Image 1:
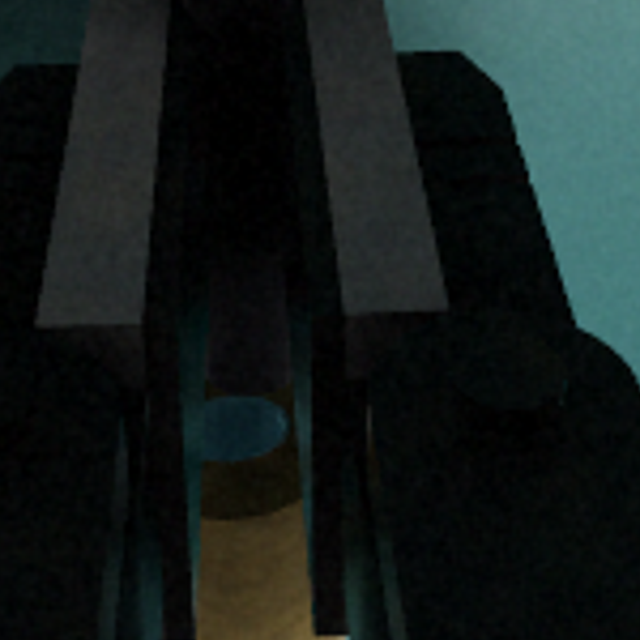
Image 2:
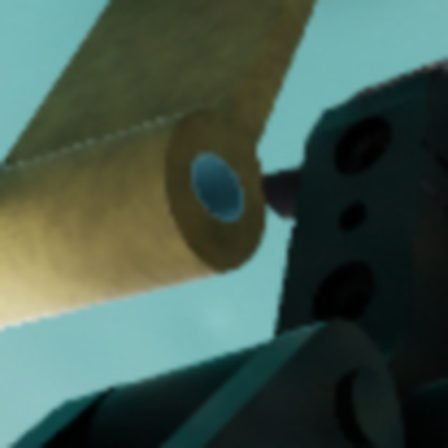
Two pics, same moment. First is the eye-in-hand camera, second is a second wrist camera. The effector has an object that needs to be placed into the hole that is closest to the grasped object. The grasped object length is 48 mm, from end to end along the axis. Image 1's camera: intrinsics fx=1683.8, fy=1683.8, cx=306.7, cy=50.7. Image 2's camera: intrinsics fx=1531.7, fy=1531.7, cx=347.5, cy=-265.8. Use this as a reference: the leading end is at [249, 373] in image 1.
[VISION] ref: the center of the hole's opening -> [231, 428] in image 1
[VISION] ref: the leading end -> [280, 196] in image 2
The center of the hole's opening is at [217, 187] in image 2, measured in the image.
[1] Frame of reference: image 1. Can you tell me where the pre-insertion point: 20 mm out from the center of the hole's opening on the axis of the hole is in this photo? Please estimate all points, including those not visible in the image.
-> [221, 239]

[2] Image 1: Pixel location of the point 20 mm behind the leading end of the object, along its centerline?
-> [243, 179]

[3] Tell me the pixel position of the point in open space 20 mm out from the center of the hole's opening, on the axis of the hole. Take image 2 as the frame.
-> [359, 148]

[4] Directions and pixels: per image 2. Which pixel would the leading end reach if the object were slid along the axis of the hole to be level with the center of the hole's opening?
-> [222, 212]

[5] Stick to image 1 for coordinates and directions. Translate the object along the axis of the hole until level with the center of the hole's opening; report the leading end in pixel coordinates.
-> [253, 447]

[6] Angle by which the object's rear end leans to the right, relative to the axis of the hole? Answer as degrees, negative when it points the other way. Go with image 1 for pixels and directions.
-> 0

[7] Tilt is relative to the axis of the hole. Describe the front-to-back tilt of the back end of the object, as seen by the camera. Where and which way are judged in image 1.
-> Leaning toward the camera

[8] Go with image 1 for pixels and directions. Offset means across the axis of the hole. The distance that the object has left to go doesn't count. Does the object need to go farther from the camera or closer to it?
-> Farther from the camera, by 2.2 mm.

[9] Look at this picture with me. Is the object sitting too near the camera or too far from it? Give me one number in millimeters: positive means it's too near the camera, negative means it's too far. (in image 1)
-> +2.2 mm
